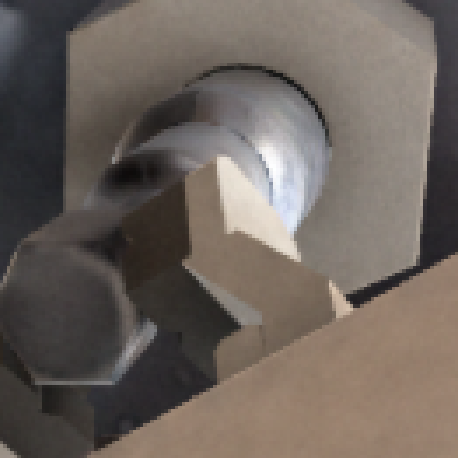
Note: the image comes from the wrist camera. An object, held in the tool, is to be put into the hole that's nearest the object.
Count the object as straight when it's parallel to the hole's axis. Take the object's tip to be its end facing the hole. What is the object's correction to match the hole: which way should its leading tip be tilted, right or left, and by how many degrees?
Left, 6.6 degrees

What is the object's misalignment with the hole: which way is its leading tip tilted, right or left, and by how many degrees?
Right, 6.6 degrees

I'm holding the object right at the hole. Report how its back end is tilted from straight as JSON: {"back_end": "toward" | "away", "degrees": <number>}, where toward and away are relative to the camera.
{"back_end": "toward", "degrees": 3.1}
